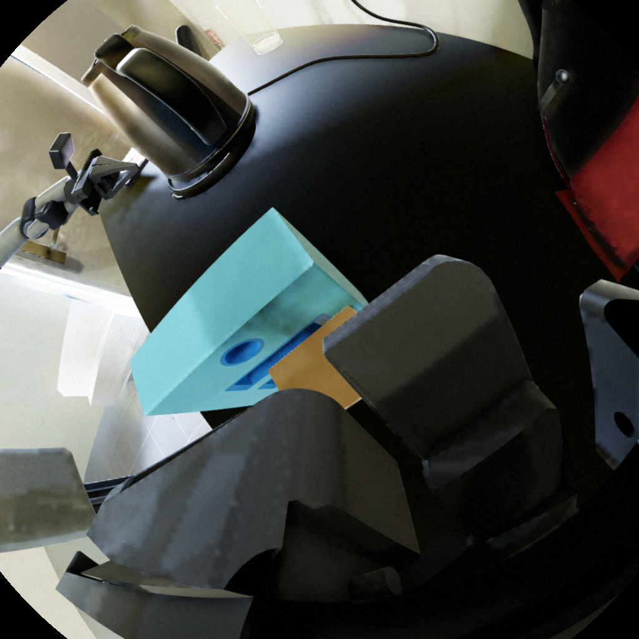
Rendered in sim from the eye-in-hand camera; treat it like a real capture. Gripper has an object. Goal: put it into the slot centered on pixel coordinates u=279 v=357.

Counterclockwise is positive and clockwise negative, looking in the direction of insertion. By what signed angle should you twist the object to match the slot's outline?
-1.8°
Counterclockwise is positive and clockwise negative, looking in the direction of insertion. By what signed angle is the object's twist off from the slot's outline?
+1.8°
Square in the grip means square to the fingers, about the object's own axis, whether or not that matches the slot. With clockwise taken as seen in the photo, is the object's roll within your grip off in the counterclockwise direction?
Yes
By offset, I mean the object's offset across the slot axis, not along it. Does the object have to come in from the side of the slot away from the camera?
No
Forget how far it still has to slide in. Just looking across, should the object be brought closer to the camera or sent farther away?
farther away
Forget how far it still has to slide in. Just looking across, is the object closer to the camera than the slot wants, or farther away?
closer
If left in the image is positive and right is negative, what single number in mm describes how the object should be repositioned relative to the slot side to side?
+16.6 mm
